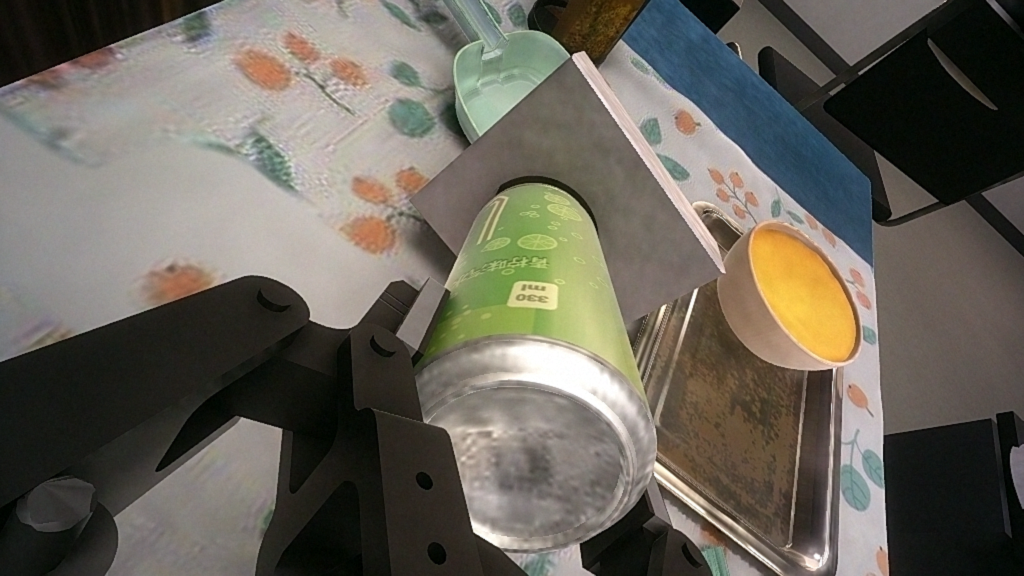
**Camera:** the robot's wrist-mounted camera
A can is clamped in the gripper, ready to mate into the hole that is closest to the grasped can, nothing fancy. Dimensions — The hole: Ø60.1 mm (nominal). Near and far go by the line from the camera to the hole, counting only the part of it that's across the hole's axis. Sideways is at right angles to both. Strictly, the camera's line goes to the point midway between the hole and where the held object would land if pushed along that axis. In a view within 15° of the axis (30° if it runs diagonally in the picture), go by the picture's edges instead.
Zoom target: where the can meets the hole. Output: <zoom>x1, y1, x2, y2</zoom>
<zoom>130, 0, 660, 530</zoom>
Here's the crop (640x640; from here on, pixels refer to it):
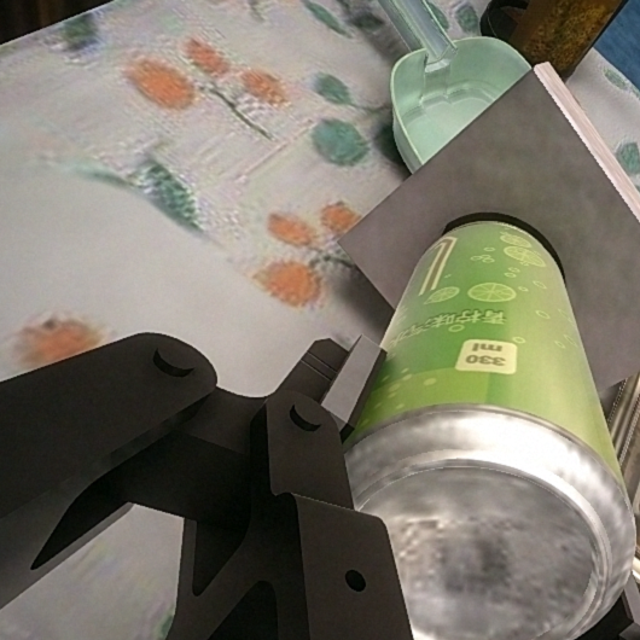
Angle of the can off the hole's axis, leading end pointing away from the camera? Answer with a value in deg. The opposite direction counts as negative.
8.6
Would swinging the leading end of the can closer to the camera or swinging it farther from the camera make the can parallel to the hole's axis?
closer
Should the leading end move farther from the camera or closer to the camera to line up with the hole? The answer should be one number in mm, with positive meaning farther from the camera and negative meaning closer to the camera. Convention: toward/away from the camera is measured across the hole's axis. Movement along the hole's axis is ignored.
0.2
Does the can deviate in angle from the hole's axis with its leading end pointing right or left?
left
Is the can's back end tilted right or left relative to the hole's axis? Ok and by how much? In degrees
right, 7.9°
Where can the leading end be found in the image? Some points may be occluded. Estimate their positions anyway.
(487, 291)
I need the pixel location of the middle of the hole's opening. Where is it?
(490, 286)
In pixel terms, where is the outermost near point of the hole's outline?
(526, 222)
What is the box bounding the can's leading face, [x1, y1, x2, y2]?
[417, 221, 558, 355]
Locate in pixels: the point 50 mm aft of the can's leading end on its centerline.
(483, 342)
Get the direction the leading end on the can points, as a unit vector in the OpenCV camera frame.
[0.06, -0.41, 0.91]
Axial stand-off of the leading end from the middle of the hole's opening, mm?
5.7 mm
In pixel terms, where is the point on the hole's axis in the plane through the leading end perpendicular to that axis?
(487, 292)
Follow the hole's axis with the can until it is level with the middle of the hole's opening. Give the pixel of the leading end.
(490, 286)
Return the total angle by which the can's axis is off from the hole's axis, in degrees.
11.6°
